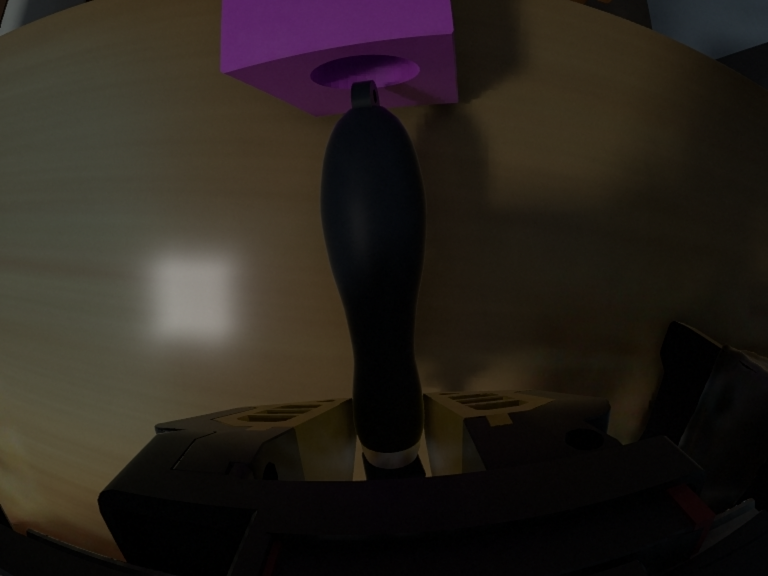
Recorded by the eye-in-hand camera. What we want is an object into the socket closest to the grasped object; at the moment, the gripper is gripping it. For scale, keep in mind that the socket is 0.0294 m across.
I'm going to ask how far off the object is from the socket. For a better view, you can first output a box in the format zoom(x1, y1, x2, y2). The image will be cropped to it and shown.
zoom(130, 20, 600, 490)
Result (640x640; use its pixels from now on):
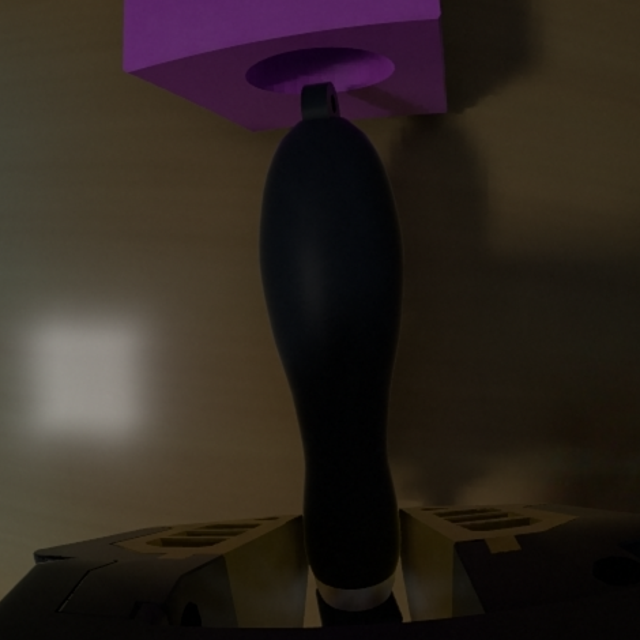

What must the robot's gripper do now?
It's lined up and straight, so slide it straight in.

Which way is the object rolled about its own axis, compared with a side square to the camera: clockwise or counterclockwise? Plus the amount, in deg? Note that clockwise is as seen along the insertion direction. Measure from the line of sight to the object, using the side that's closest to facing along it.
counterclockwise, 13°

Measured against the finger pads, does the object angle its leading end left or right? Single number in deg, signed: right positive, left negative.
0
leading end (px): (319, 84)
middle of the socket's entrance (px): (319, 73)
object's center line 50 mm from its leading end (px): (337, 333)
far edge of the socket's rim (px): (321, 93)
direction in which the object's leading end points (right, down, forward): [-0.07, -0.97, -0.23]
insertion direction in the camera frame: [-0.06, -0.97, -0.21]
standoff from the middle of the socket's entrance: 2 mm
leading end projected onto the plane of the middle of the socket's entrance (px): (318, 72)
